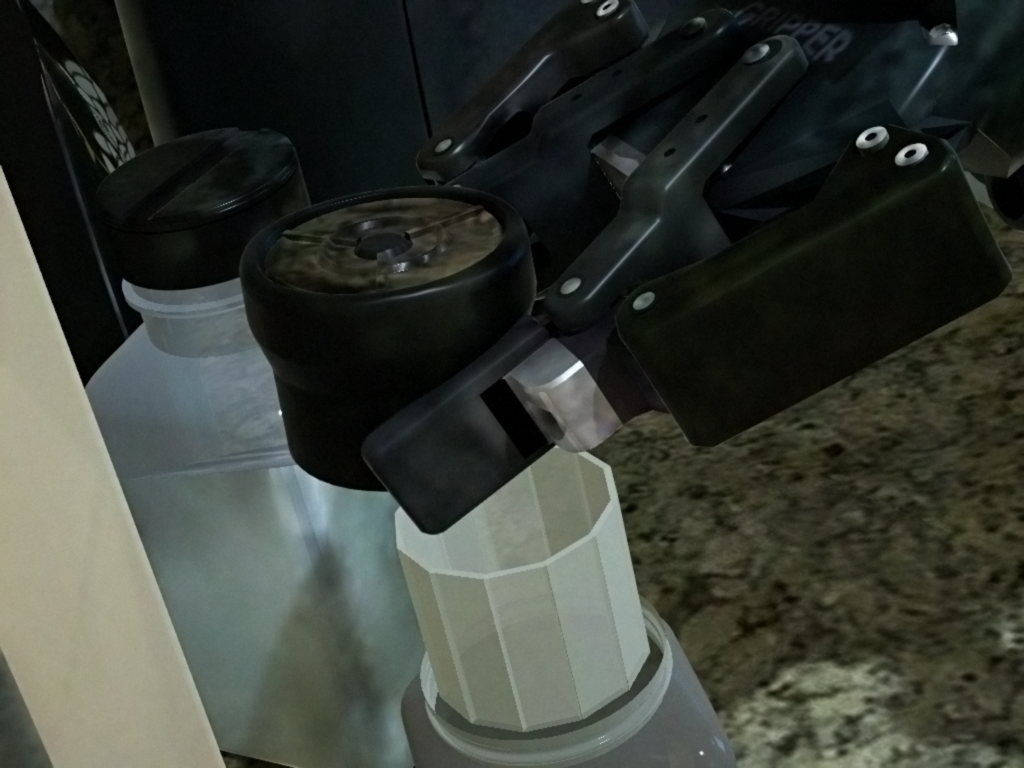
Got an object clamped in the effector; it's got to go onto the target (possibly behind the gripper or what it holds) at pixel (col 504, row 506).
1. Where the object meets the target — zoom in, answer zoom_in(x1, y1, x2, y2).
zoom_in(170, 120, 730, 680)
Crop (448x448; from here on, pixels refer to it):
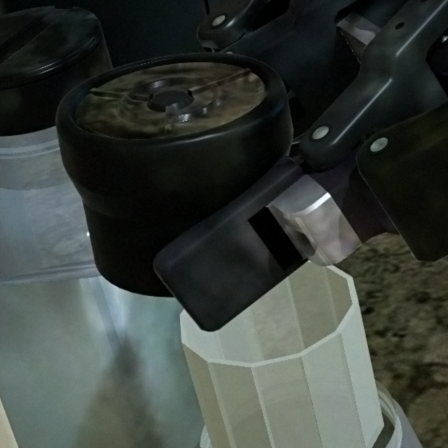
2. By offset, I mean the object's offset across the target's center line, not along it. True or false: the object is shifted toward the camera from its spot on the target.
False
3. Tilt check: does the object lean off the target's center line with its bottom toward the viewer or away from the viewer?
Toward
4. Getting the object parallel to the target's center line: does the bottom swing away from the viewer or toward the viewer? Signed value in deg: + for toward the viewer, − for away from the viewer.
-2
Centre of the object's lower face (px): (195, 246)
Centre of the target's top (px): (267, 309)
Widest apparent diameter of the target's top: 181 px
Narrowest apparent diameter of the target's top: 102 px
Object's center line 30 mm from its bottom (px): (176, 129)
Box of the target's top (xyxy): [179, 257, 356, 365]
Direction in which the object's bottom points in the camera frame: [0.11, 0.88, 0.47]
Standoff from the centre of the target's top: 9.1 mm
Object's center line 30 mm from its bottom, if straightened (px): (164, 134)
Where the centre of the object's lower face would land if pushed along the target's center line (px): (203, 278)
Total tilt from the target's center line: 6 degrees
